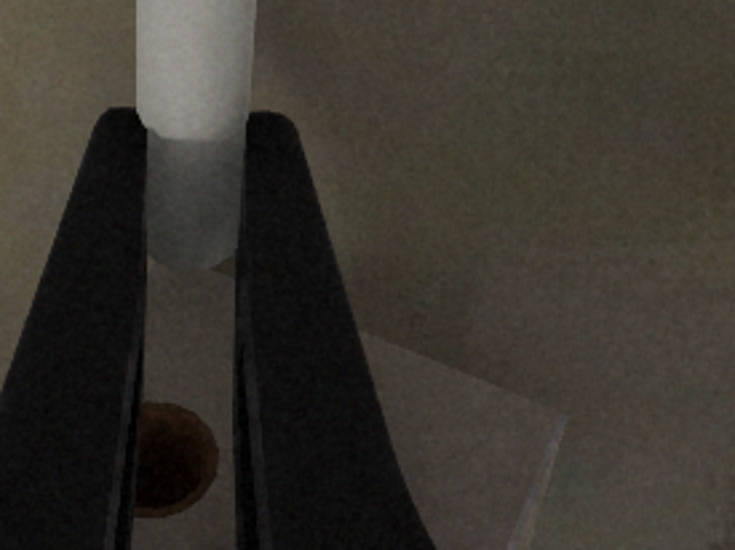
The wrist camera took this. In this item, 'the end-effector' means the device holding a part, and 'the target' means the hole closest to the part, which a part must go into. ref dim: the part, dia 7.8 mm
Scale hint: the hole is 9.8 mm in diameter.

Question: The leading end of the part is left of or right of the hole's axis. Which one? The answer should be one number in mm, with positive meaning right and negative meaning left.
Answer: 3.0

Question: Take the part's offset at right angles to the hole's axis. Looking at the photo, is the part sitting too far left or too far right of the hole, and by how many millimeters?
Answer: Too far right, 3.0 mm

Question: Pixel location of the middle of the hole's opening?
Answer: x=152, y=458

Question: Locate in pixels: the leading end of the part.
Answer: x=189, y=234

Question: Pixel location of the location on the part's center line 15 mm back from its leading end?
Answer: x=193, y=101

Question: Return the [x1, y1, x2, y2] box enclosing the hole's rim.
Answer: [96, 410, 208, 508]

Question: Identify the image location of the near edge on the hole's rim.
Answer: x=152, y=509

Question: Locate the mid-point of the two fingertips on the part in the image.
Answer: x=195, y=143

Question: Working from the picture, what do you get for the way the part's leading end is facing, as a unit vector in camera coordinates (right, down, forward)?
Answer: [-0.08, 0.72, 0.69]

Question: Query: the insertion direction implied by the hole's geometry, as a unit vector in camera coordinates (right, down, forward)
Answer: [-0.07, 0.72, 0.69]

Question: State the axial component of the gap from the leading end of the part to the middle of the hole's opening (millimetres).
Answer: 32.1

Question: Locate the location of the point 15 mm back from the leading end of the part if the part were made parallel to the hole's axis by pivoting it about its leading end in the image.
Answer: x=191, y=101

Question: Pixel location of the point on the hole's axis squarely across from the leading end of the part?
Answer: x=149, y=234

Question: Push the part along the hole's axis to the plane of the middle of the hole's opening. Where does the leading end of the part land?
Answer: x=186, y=458
